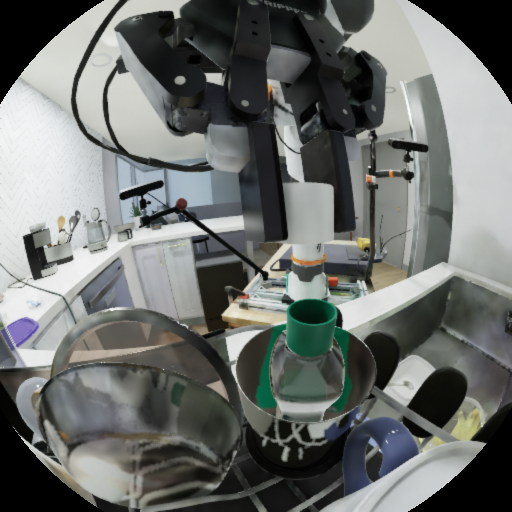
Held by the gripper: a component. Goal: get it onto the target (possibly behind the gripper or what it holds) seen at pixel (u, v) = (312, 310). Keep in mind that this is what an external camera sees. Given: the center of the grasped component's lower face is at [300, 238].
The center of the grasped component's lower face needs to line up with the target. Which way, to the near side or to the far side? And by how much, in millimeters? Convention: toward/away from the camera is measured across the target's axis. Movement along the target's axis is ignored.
0.3 mm to the near side
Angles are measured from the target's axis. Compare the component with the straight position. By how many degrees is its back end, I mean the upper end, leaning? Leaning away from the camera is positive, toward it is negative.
+3°
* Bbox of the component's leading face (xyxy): [267, 233, 333, 244]
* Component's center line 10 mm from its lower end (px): [299, 209]
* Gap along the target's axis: 28.8 mm
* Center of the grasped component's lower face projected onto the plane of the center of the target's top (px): [299, 309]
